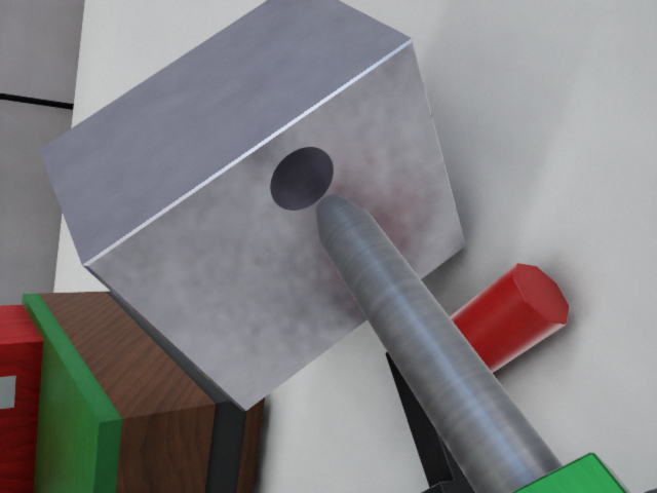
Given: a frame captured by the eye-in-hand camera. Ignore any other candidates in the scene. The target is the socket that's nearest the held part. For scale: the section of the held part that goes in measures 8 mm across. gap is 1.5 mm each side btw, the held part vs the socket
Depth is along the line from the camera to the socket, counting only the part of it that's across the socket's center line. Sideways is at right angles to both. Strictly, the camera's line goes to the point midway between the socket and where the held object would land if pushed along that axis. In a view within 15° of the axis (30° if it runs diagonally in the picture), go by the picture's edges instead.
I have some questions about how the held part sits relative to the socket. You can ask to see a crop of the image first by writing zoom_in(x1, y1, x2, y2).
zoom_in(240, 60, 520, 340)
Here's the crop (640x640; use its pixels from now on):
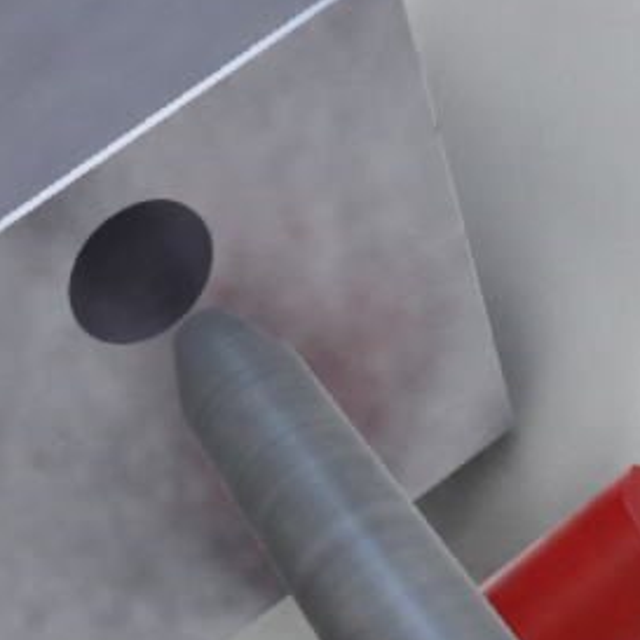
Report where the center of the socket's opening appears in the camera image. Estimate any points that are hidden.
[142, 274]
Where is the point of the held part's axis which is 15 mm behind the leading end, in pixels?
[309, 488]
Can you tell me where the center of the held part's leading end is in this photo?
[203, 335]
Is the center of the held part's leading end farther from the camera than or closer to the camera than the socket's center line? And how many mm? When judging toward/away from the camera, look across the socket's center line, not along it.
0 mm
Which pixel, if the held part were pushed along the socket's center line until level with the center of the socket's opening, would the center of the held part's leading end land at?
[143, 275]
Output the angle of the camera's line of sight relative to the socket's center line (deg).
41
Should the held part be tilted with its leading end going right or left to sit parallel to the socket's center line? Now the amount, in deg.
7° left
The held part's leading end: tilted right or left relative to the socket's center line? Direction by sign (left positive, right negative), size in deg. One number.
-7
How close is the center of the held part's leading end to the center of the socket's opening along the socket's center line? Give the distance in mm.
8 mm
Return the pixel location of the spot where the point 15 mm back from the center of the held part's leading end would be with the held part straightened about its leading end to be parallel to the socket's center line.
[338, 471]
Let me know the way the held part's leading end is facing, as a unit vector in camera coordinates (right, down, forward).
[-0.39, -0.61, 0.69]
